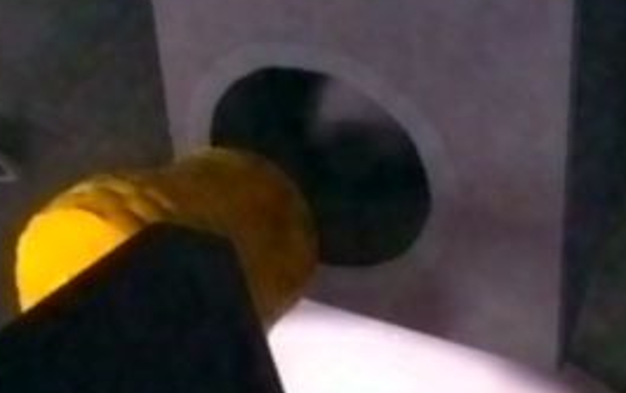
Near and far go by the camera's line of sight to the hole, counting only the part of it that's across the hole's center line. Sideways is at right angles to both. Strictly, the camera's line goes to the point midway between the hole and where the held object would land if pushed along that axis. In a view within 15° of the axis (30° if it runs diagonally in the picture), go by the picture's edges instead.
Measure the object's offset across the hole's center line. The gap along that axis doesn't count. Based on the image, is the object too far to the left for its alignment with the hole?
Yes
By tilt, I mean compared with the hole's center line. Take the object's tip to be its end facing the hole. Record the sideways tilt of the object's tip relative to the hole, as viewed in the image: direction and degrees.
Right, 13°
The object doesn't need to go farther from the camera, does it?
No, it doesn't.
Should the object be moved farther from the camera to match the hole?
No
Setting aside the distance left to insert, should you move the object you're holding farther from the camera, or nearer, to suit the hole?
Nearer
